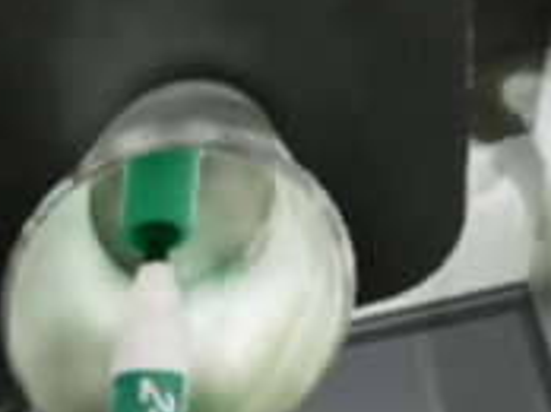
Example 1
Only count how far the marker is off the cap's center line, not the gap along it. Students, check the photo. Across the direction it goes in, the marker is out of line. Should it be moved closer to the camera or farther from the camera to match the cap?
Farther
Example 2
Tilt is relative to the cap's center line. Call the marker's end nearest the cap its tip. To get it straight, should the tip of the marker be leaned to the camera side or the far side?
Lean it 7° to the far side.
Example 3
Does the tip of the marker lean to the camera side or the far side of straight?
It leans to the camera side, by 7°.
